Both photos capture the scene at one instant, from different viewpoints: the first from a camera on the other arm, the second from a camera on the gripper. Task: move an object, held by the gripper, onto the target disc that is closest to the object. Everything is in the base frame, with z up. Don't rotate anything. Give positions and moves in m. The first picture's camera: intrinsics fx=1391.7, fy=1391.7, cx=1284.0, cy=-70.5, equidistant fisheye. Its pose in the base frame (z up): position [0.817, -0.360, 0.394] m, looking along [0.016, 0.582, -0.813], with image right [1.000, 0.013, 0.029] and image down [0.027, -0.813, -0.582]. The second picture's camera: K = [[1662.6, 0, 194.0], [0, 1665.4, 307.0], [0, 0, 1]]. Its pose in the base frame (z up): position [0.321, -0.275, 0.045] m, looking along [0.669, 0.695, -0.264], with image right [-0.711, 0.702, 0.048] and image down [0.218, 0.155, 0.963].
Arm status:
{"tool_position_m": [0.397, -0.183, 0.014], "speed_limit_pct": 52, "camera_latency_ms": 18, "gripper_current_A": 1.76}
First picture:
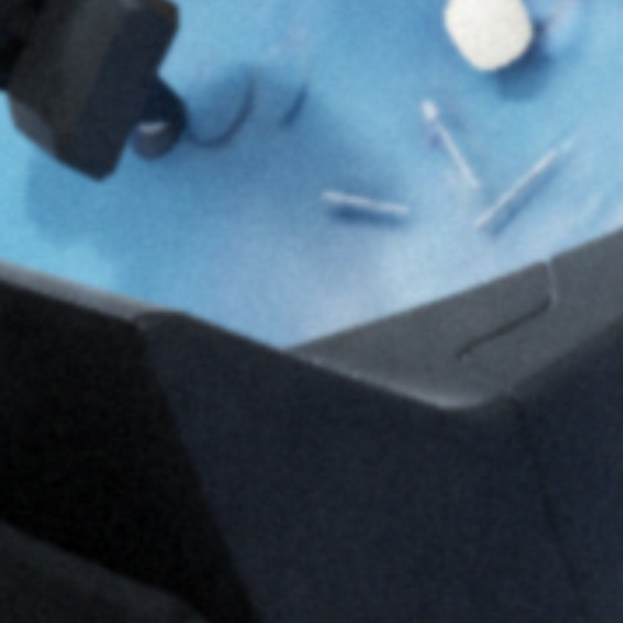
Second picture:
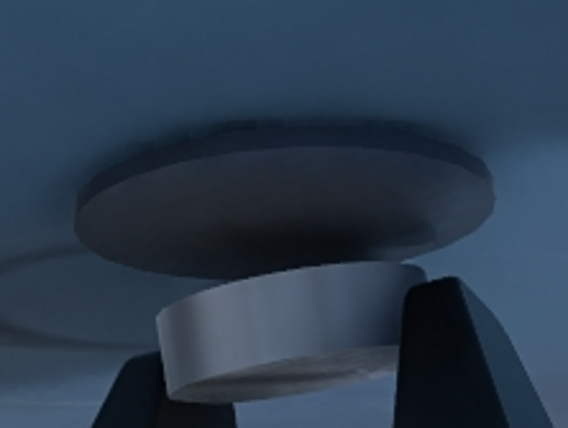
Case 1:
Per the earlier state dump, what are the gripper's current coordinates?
[0.397, -0.183, 0.014]

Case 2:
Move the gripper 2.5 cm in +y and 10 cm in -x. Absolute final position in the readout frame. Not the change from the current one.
[0.297, -0.158, 0.014]
